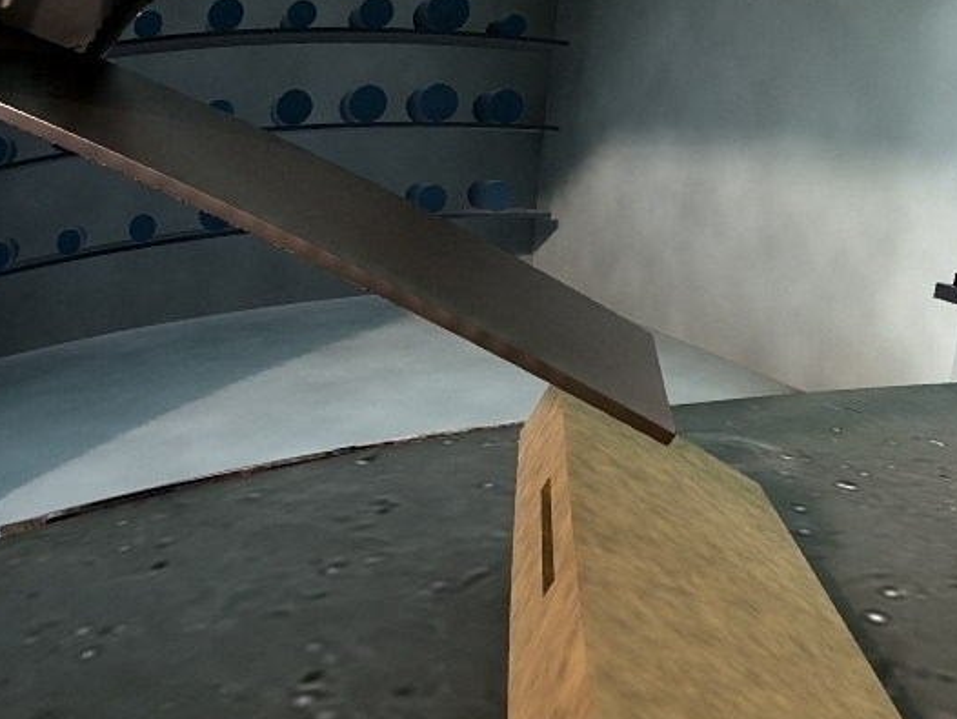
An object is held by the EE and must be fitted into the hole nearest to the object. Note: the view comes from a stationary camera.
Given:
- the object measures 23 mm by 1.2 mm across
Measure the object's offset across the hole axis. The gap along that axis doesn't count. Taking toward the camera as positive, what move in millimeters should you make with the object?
-13 mm
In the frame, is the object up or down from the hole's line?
It's up from the line in the frame.
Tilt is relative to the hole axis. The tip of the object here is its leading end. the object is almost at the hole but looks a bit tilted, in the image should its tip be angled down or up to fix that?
its tip should be angled down.
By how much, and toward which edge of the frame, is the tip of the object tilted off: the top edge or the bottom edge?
1.5° toward the top edge
